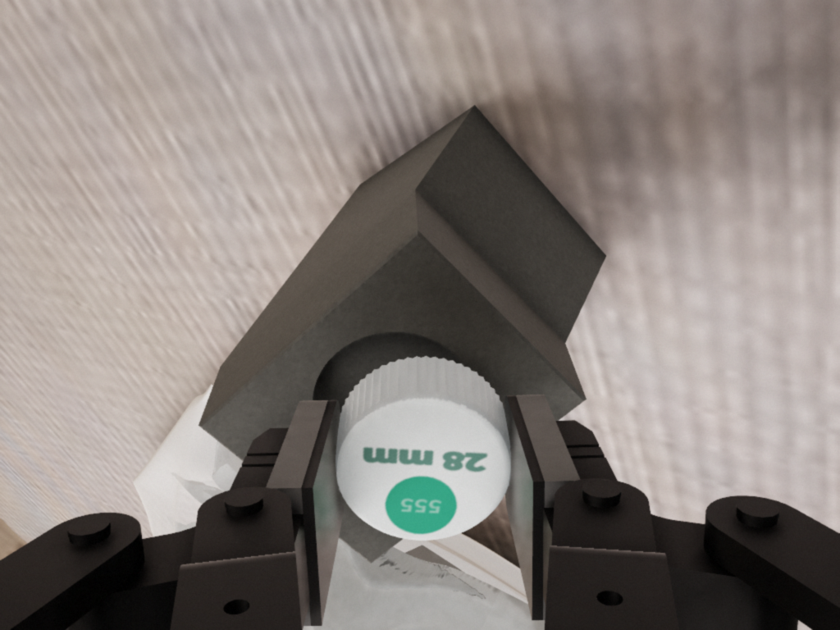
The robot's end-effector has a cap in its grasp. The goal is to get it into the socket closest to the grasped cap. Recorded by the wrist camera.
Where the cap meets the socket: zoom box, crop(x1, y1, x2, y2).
crop(190, 190, 600, 600)
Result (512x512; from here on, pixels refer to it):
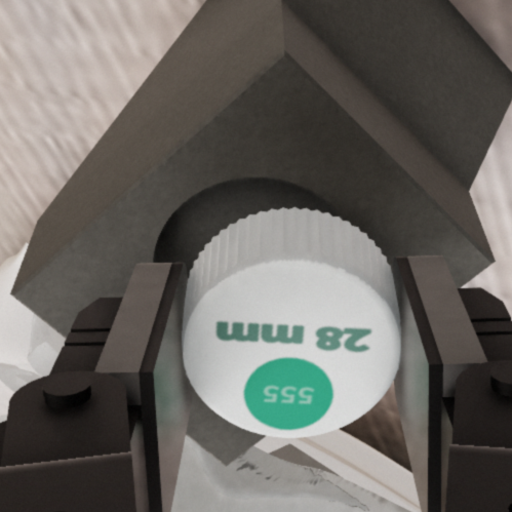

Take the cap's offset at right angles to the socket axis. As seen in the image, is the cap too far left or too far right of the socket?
Too far right

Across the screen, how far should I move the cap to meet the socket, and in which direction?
5.2 mm to the left

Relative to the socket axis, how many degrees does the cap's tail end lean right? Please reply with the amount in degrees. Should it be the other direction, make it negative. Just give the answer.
-1

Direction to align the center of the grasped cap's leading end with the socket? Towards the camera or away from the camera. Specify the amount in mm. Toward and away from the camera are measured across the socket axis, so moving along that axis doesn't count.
2.9 mm away

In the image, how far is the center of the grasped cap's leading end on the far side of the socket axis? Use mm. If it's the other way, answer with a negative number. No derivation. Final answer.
-2.9
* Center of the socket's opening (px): (255, 269)
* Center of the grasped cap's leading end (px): (290, 299)
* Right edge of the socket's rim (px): (358, 266)
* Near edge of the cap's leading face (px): (289, 206)
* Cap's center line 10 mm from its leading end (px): (292, 339)
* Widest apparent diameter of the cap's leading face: 211 px
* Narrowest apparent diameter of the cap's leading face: 179 px
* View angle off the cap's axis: 33°
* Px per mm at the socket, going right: 6.3
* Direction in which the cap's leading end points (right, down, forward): [-0.01, -0.43, 0.90]
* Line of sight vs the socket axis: 31°
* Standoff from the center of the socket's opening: 13.4 mm
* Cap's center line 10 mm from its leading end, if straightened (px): (292, 339)
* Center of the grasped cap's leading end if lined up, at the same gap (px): (255, 317)
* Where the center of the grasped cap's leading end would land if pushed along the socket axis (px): (288, 252)
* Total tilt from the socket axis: 1°
